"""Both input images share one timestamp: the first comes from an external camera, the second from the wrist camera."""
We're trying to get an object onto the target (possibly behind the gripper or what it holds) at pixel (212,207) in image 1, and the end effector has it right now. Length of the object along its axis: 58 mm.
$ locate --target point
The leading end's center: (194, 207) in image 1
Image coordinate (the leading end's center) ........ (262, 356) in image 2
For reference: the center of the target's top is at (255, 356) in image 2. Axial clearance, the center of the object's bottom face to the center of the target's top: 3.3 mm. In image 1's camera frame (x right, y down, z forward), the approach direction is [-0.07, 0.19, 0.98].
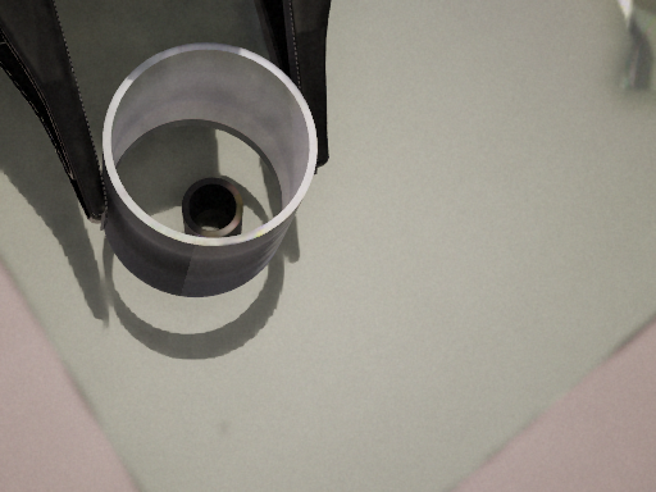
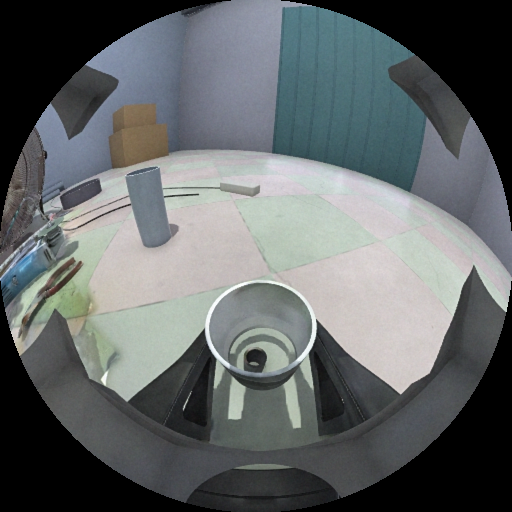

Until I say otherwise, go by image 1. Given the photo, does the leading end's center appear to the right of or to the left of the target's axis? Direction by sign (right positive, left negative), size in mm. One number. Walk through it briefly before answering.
Leading end at (194, 207), target at (212, 207)
Gap along the axis ≈ 3.3 mm
Pushed straight on, it lands at (194, 209)
Its miss has a component of 17.8 px left
Scale that way ≈ 3.43 px/mm
Offset = 17.8 / 3.43 = 5.2 mm
=> -5.2
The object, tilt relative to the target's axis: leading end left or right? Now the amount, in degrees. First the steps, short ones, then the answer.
Leading end at (194, 207)
50 mm back along its center line: (208, 152)
If it were straight, that would be at (191, 164)
The difference has a component of 17.5 px right
At about 3.92 px/mm, that's 17.5 / 3.92 = 4.5 mm
Its top leans asin(4.5 / 50) = 5° that way, so its leading end points left
=> left, 5 deg
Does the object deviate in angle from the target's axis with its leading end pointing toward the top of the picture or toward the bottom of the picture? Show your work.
Leading end at (194, 207)
50 mm back along its center line: (208, 152)
If it were straight, that would be at (191, 164)
The difference has a component of 13.3 px toward the top of the picture
At about 3.79 px/mm, that's 13.3 / 3.79 = 3.5 mm
Its top leans asin(3.5 / 50) = 4° that way, so its leading end points toward the bottom of the picture
=> down
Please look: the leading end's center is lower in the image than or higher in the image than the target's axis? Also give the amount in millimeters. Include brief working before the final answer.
Leading end at (194, 207), target at (212, 207)
Gap along the axis ≈ 3.3 mm
Pushed straight on, it lands at (194, 209)
Its miss has a component of 2.5 px toward the bottom of the picture
Scale that way ≈ 3.34 px/mm
Offset = 2.5 / 3.34 = 0.7 mm
=> lower, 0.7 mm
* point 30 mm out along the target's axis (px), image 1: (211, 183)
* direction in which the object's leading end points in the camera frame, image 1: [-0.16, 0.26, 0.95]
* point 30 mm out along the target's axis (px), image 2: (257, 341)
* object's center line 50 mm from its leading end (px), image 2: (260, 328)
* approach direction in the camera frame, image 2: [-0.06, 0.79, 0.62]
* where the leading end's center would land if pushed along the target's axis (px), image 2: (262, 357)
